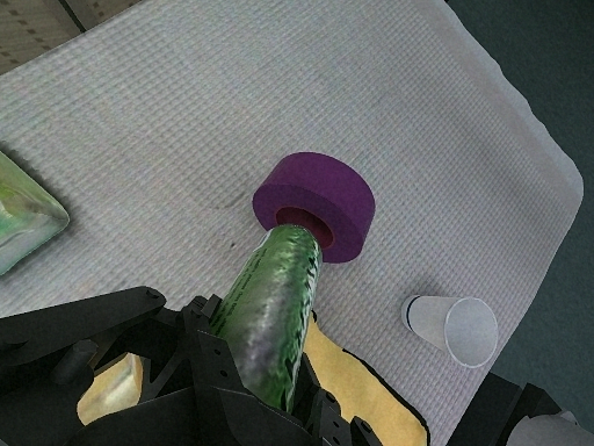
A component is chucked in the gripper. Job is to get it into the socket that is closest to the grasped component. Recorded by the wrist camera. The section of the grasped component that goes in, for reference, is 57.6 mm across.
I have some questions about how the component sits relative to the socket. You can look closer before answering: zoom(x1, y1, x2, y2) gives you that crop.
zoom(130, 110, 430, 410)
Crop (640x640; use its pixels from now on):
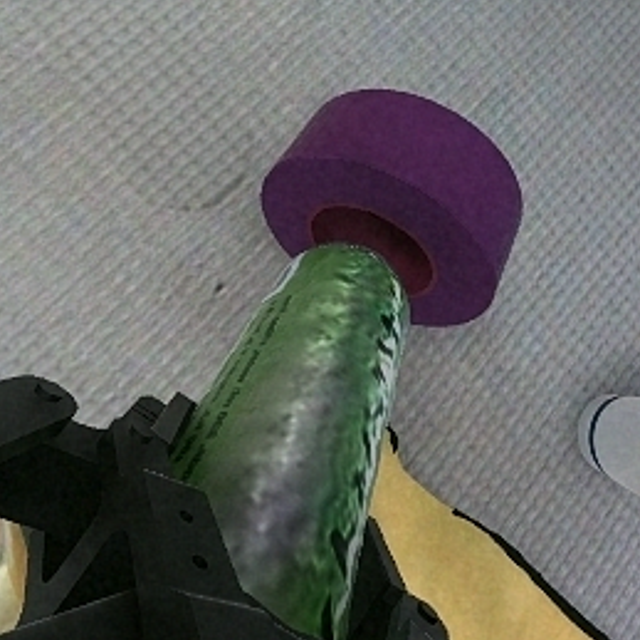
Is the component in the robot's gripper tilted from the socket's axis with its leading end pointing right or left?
left
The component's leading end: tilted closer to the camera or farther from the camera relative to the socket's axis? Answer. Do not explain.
farther
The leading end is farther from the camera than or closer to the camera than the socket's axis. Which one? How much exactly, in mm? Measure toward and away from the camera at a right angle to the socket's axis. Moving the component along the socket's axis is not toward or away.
Can't tell exactly from this view: somewhere between 9.0 mm closer and 1.0 mm farther. A closer look or another angle would help.
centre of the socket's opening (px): (369, 253)
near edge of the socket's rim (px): (388, 220)
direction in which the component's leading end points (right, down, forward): [0.22, -0.48, 0.85]
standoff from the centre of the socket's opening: 26.0 mm
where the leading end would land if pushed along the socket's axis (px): (371, 248)
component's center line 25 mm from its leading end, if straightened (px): (319, 342)
